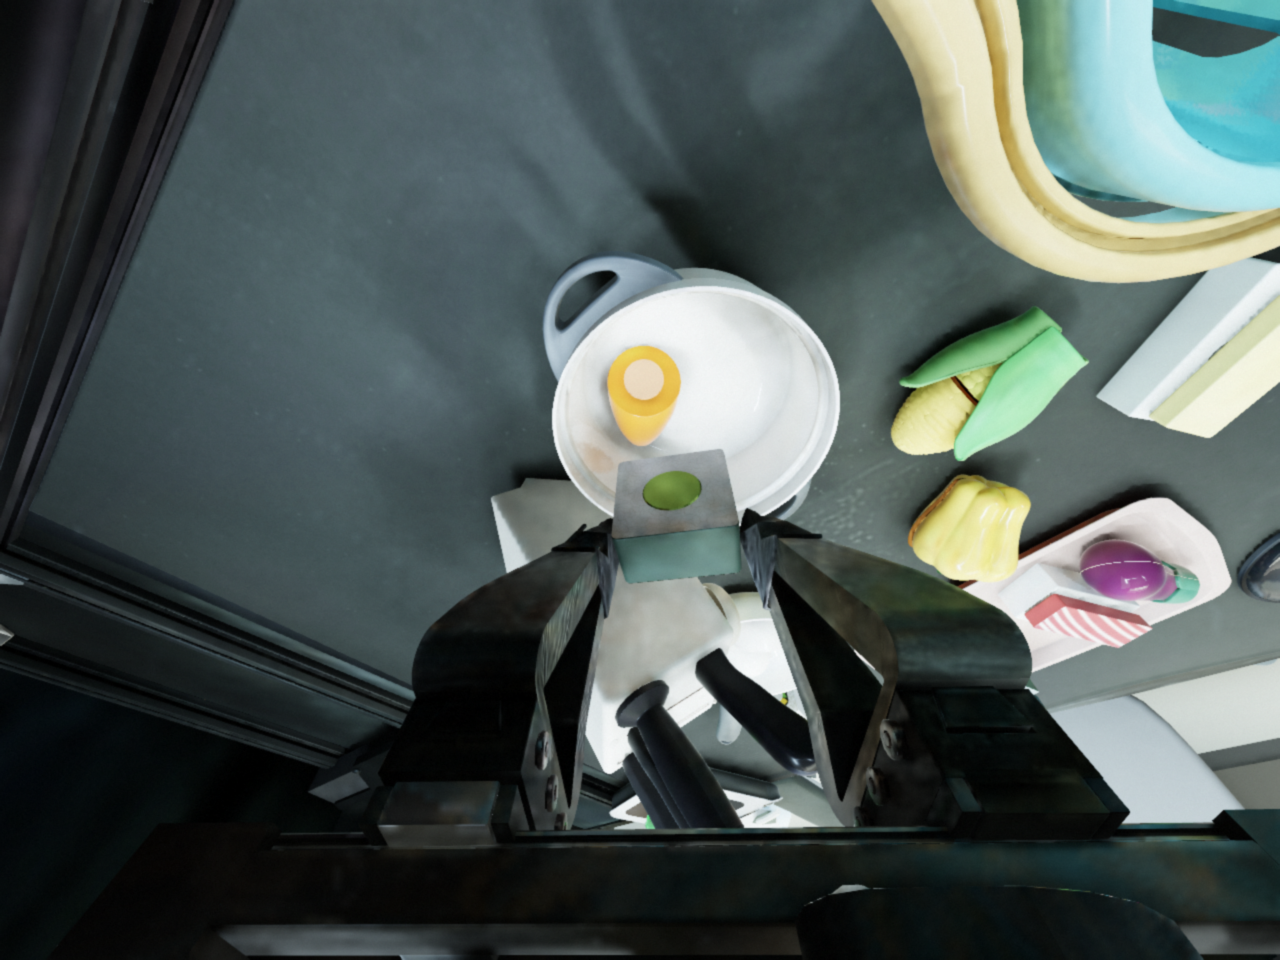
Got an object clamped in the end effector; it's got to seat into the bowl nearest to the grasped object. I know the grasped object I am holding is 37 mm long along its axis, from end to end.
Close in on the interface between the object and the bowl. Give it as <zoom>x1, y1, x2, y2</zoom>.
<zoom>360, 70, 900, 610</zoom>
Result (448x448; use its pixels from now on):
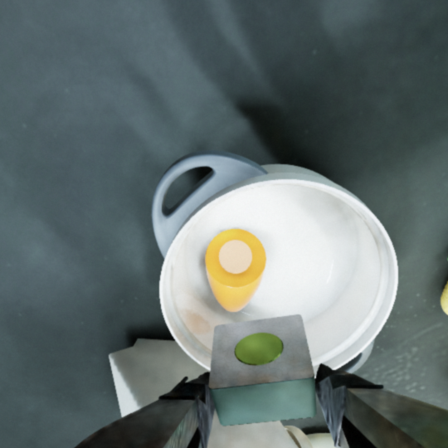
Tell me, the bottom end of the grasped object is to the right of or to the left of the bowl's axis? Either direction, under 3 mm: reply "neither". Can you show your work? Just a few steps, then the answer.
Leading end at [260, 338], bowl at [276, 302]
Gap along the axis ≈ 29.5 mm
Pushed straight in, it lands at [257, 302]
Its miss has a component of 19.0 px to the left
Scale that way ≈ 2.03 px/mm
Offset = 19.0 / 2.03 = 9.4 mm
Answer: Left
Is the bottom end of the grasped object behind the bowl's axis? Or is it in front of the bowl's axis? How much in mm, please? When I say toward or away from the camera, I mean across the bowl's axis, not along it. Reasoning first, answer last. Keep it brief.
Leading end at [260, 338], bowl at [276, 302]
Gap along the axis ≈ 29.5 mm
Pushed straight in, it lands at [257, 302]
Its miss has a component of 2.6 px toward the viewer
Scale that way ≈ 1.71 px/mm
Offset = 2.6 / 1.71 = 1.5 mm
Answer: In front, 1.5 mm
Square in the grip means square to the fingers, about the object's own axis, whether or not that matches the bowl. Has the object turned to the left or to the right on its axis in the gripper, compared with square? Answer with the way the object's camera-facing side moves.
Left
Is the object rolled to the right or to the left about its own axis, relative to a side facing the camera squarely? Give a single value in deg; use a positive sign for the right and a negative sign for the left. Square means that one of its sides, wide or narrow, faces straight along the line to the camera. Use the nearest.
-5
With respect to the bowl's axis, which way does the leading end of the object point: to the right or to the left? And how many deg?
Right, 1°
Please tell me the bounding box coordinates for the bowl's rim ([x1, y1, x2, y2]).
[163, 183, 394, 383]
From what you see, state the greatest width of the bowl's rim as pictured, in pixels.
233 px
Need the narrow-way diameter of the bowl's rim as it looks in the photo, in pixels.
198 px
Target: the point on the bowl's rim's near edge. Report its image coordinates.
[265, 184]
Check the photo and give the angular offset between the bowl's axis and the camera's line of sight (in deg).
33°
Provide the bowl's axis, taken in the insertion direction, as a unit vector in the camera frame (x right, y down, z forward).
[0.01, -0.62, 0.79]
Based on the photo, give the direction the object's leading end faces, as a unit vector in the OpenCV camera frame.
[0.02, -0.63, 0.78]
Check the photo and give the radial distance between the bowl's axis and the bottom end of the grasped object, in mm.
9.5 mm
